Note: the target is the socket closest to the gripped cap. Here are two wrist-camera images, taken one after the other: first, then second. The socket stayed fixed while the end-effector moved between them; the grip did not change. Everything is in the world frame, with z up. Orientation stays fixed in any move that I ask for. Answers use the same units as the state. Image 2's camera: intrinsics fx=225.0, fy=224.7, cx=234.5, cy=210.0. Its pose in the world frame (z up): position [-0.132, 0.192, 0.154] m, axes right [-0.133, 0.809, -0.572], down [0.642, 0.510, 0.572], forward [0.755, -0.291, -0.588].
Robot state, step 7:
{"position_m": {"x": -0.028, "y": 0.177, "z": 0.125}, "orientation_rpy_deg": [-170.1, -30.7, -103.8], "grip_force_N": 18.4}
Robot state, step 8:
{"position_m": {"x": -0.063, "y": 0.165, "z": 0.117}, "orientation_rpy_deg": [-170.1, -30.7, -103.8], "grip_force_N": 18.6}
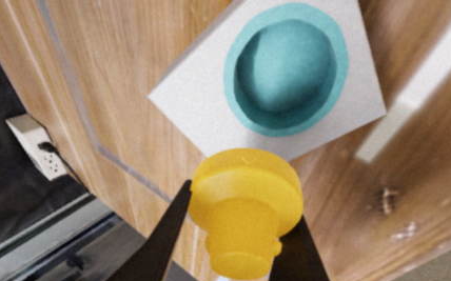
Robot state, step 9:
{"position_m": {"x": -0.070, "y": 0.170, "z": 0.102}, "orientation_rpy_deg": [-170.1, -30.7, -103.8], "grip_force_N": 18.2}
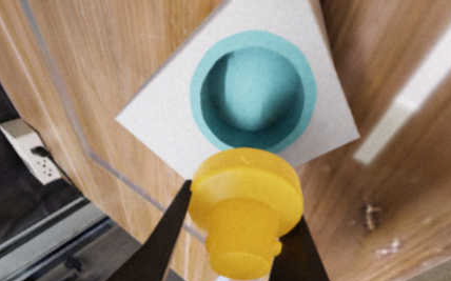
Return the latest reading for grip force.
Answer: 18.2 N

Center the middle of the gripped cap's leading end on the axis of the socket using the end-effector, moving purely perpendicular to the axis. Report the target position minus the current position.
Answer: {"x": -0.017, "y": -0.001, "z": 0.001}

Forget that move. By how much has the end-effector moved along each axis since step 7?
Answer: {"x": -0.042, "y": -0.007, "z": -0.023}

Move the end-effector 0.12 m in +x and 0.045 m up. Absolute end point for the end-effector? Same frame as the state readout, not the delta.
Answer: {"x": 0.050, "y": 0.170, "z": 0.147}
